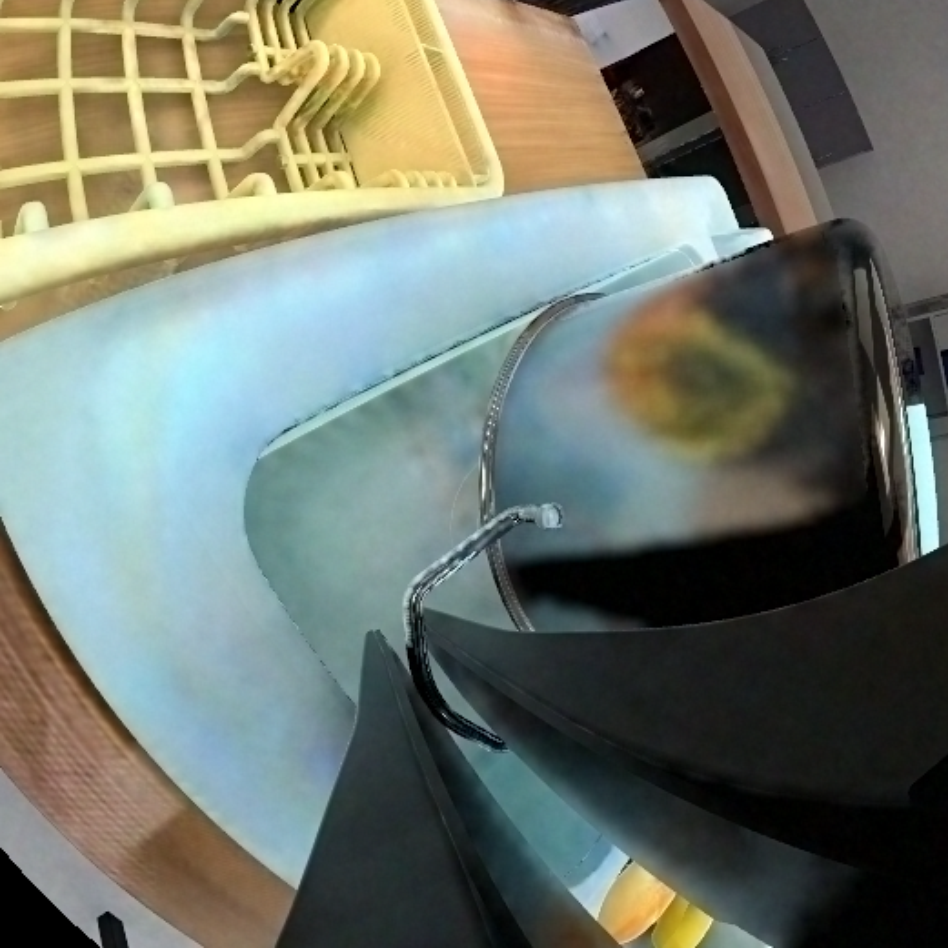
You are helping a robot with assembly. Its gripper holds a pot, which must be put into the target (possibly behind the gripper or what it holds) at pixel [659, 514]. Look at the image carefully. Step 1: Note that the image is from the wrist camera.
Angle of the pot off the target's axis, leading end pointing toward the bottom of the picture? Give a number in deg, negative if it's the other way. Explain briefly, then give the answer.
Leading end at (635, 489)
50 mm back along its center line: (848, 464)
If it were straight, that would be at (847, 463)
The difference has a component of 0.7 px toward the bottom of the picture
At about 5.18 px/mm, that's 0.7 / 5.18 = 0.1 mm
Its rear end leans asin(0.1 / 50) = 0° that way
Answer: 0

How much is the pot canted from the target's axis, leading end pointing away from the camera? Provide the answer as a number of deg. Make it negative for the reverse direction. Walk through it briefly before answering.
Leading end at (635, 489)
50 mm back along its center line: (848, 464)
If it were straight, that would be at (847, 463)
The difference has a component of 0.5 px further from the camera
At about 1.0 px/mm, that's 0.5 / 1.0 = 0.5 mm
Its rear end leans asin(0.5 / 50) = 1° that way, so its leading end points nearer to the camera
Answer: -1

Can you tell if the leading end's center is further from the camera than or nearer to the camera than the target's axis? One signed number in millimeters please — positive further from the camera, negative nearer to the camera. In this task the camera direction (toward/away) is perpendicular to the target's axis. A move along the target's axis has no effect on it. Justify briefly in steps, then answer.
Leading end at (635, 489), target at (659, 514)
Gap along the axis ≈ 2.1 mm
Pushed straight in, it lands at (628, 489)
Its miss has a component of 29.0 px nearer to the camera
Scale that way ≈ 2.24 px/mm
Offset = 29.0 / 2.24 = 12.9 mm
Answer: -12.9
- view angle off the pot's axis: 56°
